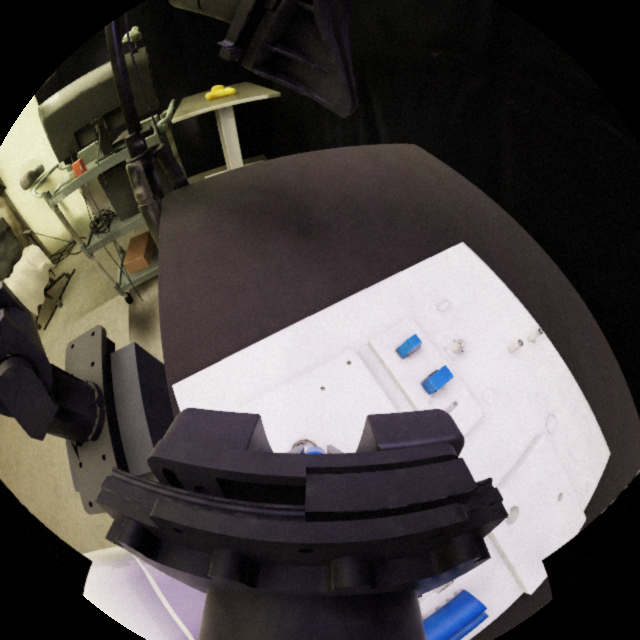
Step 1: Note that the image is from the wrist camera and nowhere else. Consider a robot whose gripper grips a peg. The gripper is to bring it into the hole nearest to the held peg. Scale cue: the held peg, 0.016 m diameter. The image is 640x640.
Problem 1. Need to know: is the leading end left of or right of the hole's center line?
right
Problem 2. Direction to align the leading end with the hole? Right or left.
left
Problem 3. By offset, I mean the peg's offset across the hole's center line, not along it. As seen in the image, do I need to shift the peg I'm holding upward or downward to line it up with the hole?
upward
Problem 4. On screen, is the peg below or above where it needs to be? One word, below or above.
below
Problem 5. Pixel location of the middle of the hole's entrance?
(305, 453)
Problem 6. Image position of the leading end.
(315, 456)
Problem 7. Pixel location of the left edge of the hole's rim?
(292, 453)
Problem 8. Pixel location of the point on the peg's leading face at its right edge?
(326, 456)
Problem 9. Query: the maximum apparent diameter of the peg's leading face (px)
22 px
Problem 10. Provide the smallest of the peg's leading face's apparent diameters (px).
21 px
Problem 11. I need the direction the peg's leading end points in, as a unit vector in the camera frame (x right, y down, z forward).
[-0.01, 0.43, 0.90]
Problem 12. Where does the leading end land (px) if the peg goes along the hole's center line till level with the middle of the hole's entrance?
(315, 456)
